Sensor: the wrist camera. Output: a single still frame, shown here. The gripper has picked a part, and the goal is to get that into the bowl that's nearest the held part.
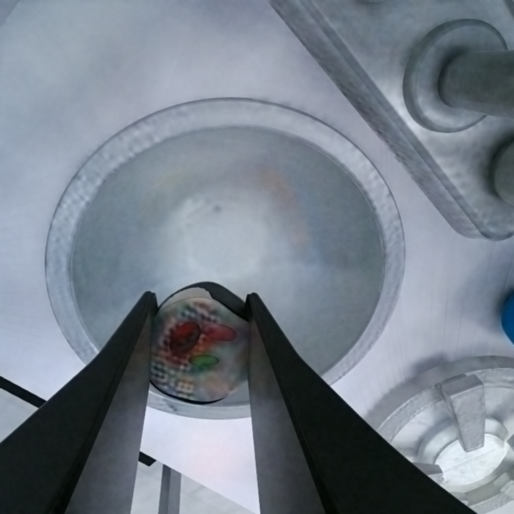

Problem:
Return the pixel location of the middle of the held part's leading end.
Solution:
(205, 325)
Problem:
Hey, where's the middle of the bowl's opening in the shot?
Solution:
(234, 288)
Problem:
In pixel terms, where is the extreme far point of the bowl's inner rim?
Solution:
(241, 405)
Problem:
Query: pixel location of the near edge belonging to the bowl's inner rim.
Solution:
(223, 126)
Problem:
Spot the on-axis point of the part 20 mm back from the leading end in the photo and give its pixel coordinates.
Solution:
(206, 358)
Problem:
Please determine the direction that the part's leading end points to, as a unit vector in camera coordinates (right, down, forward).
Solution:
[-0.13, -0.31, 0.94]
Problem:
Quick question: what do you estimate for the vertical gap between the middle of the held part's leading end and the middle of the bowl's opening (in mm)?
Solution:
47.0 mm
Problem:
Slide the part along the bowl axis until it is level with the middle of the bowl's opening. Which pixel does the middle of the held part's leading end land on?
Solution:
(204, 264)
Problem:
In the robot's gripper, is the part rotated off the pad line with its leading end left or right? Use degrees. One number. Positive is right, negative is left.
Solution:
0
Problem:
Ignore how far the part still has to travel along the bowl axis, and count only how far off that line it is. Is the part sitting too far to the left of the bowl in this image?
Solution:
Yes
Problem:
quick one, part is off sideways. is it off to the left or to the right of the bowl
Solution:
to the left
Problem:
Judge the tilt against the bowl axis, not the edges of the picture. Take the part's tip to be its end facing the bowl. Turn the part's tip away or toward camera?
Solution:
toward
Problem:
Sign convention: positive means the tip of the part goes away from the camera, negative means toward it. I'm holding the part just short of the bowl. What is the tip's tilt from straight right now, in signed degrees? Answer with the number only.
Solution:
7
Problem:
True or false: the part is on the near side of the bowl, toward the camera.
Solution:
True
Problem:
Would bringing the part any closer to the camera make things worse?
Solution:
Yes
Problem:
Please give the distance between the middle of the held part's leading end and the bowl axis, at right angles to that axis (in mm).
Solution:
18.1 mm
